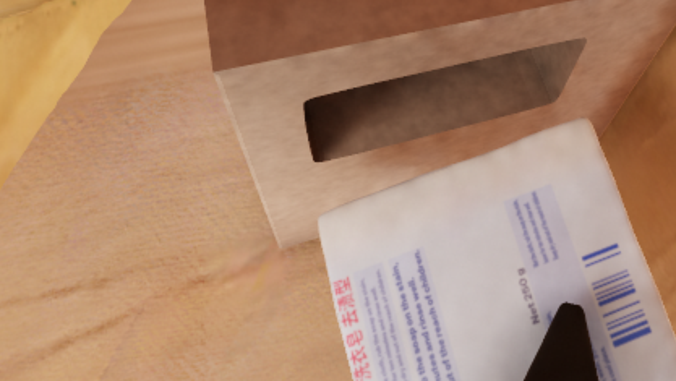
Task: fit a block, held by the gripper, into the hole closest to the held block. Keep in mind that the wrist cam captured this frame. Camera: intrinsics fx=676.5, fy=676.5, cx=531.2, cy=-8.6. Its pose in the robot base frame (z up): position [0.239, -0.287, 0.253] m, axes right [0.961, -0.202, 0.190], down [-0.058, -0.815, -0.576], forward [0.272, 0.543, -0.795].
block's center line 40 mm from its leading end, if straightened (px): (508, 324)

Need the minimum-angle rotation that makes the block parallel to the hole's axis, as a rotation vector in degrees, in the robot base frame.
[-8, -1, -2]
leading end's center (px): (460, 170)

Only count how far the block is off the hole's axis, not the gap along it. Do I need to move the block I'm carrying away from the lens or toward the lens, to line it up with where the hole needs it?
I need to move it toward the lens.

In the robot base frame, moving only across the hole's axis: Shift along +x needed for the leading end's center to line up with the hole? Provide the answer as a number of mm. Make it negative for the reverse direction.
0.3

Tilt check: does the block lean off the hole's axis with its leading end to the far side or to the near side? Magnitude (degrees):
near side, 8°
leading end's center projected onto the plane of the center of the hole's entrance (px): (444, 118)

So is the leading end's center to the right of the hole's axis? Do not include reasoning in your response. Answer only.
no

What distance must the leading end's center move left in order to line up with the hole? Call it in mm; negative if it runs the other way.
-2.6
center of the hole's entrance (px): (449, 101)
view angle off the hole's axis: 66°

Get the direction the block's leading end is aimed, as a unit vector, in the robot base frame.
[-0.19, 0.97, 0.14]

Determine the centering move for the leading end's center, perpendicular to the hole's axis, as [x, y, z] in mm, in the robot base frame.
[0.3, 0.0, 10.7]

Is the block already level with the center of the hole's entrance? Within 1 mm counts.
no

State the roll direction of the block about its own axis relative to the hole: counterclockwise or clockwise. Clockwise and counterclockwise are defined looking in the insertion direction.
counterclockwise
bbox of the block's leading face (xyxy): [313, 110, 583, 222]

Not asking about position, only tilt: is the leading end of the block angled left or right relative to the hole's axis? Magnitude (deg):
left, 1°
